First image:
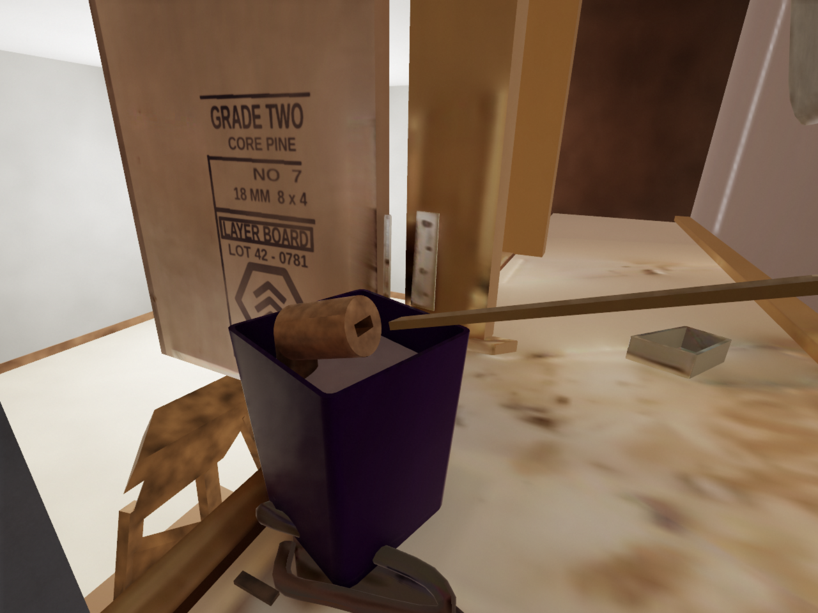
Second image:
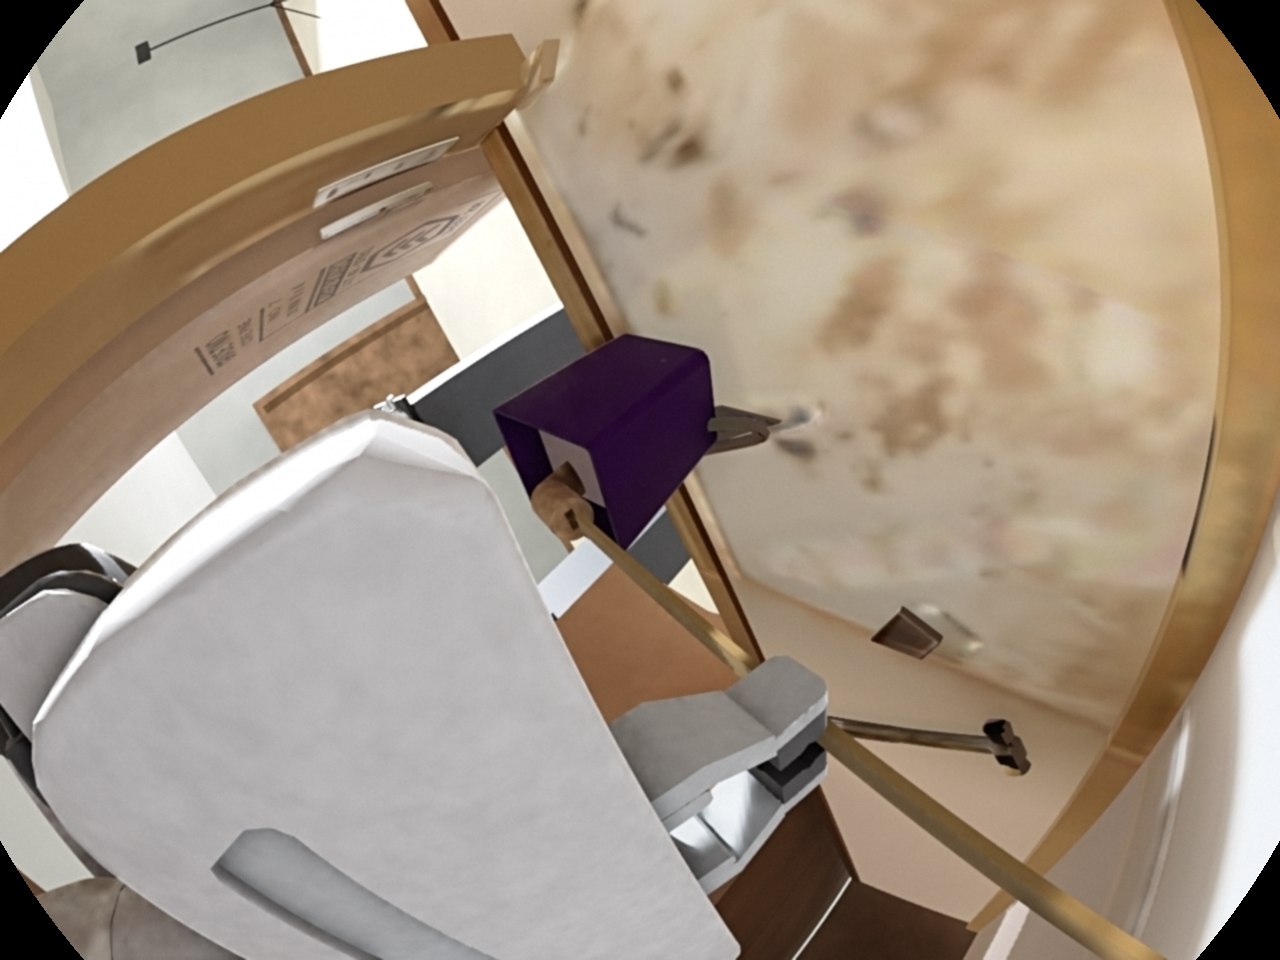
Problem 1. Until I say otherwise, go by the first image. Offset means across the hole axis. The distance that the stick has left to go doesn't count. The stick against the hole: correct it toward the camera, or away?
toward the camera
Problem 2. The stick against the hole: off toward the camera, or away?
away
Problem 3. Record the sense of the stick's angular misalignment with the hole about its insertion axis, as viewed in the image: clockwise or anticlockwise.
clockwise
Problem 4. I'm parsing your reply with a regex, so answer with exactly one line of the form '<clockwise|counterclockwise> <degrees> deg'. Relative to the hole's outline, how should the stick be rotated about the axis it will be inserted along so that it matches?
counterclockwise 8 deg
